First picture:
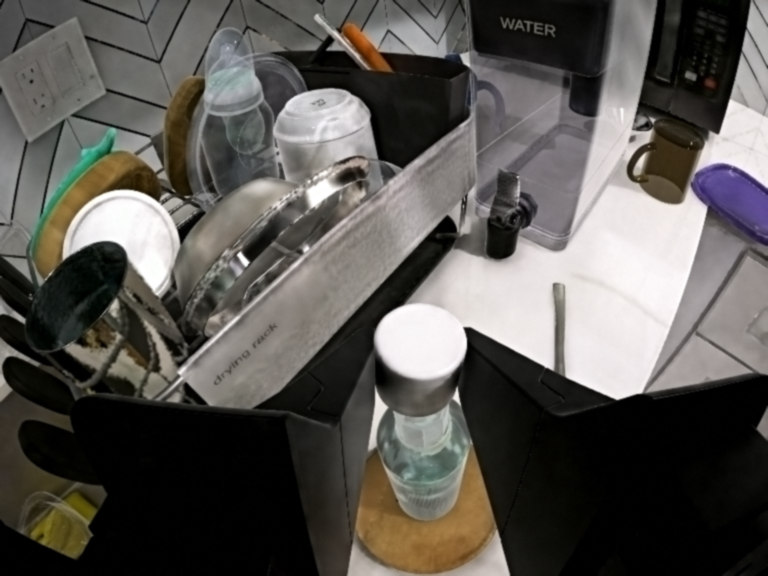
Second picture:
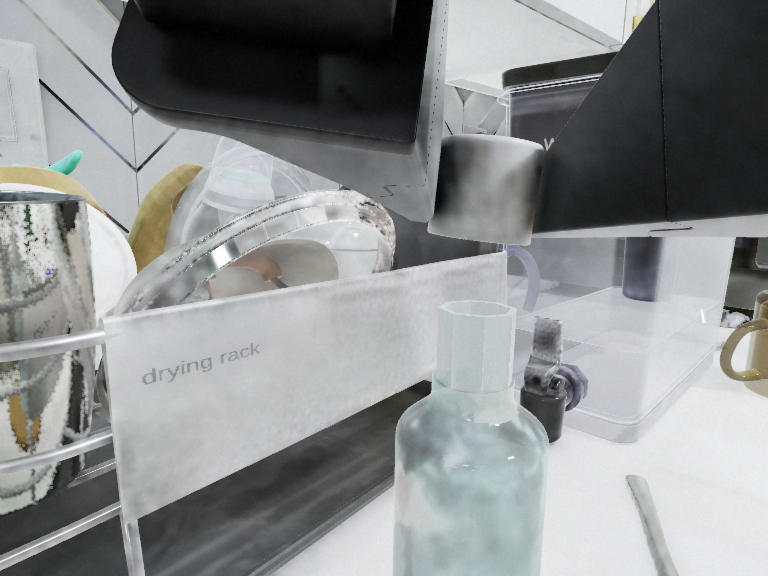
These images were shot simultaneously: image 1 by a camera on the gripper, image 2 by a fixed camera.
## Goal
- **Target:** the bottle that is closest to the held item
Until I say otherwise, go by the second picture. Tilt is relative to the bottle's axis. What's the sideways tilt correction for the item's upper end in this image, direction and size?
Left, 5.6°
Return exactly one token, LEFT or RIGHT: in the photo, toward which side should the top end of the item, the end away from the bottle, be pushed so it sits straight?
LEFT
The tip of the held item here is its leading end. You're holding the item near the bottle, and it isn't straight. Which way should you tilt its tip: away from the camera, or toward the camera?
away
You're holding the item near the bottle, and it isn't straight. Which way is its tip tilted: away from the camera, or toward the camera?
toward
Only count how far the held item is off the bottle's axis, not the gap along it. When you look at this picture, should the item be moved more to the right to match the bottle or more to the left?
right
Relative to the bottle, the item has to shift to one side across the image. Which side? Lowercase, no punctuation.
right
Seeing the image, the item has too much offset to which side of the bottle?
The left
